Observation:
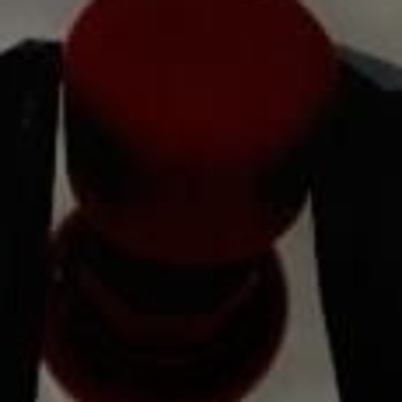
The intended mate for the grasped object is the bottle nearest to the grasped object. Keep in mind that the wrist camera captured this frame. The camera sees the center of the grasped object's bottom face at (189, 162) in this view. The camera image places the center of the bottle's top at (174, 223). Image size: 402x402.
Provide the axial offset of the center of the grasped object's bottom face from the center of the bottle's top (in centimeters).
0.57
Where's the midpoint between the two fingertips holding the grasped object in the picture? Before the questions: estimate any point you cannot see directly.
(191, 56)
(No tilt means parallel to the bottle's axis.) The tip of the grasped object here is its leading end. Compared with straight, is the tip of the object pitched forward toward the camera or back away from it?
The tip is pitched forward toward the camera.
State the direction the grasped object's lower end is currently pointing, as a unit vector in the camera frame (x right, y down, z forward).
[-0.01, 0.65, 0.76]
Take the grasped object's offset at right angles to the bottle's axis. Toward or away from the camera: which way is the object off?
Away from the camera
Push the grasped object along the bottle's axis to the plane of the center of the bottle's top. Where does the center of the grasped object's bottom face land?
(185, 180)
